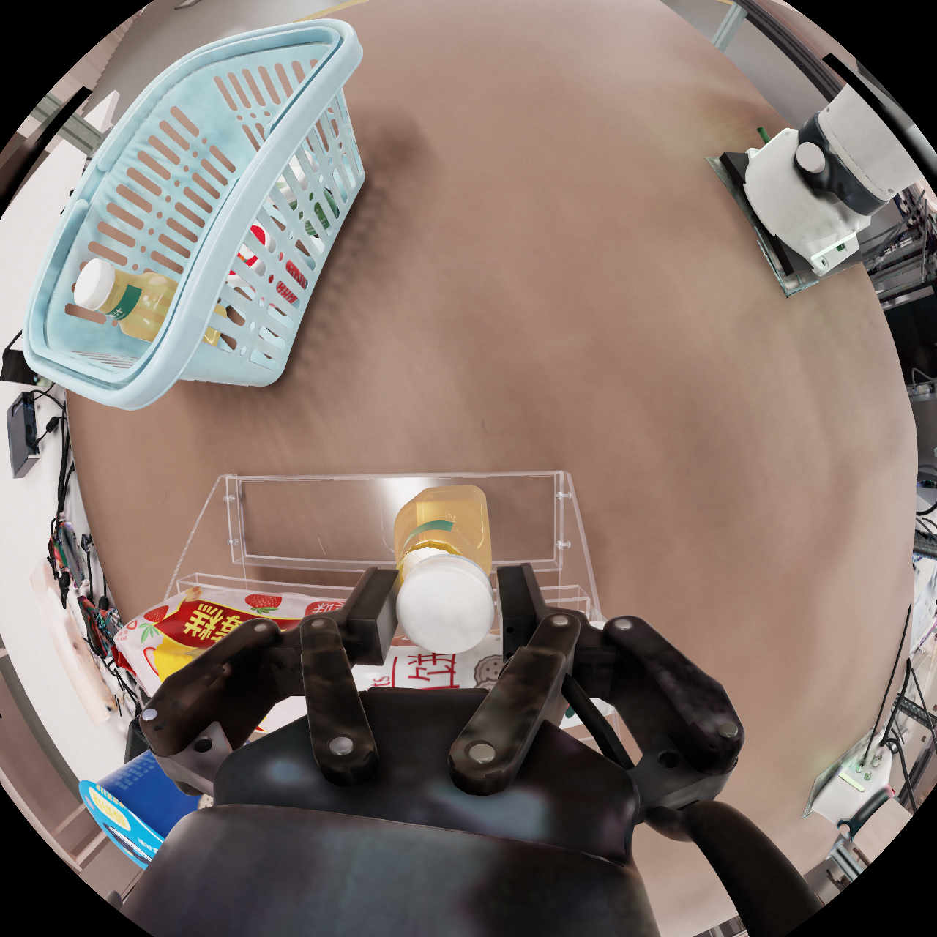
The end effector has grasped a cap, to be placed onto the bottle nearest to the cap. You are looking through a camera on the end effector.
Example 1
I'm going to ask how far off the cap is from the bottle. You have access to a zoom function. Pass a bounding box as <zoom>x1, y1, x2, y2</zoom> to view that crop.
<zoom>320, 480, 520, 680</zoom>
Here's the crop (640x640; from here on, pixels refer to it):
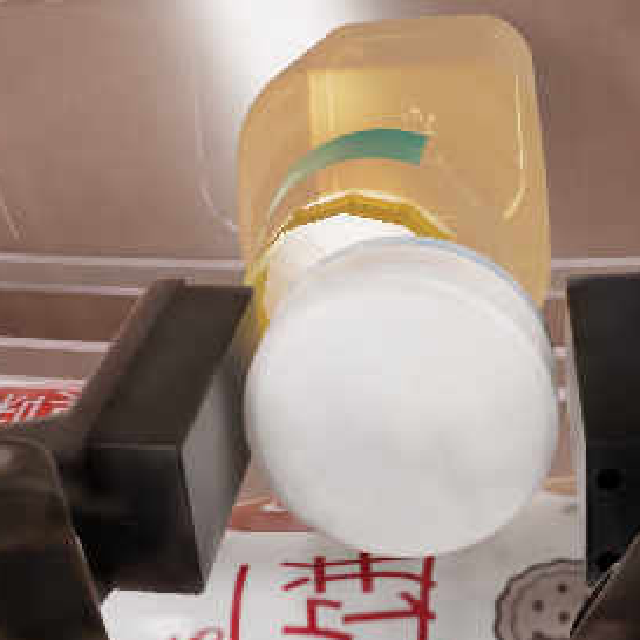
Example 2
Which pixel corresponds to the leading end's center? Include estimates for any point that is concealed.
[408, 374]
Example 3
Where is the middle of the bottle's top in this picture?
[353, 328]
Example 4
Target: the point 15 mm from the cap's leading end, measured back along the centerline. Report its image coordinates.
[400, 420]
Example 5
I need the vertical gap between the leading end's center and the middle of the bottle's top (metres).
0.0084 m
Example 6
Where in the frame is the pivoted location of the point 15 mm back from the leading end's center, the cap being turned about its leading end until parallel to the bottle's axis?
[399, 418]
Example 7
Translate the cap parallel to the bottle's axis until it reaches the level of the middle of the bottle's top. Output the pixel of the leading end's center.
[413, 352]
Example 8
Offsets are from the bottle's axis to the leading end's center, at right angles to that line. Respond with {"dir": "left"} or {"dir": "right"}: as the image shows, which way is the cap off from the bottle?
{"dir": "right"}
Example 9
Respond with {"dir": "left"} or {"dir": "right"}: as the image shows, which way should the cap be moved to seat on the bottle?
{"dir": "left"}
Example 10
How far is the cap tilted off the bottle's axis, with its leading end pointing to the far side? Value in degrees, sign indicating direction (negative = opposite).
-1
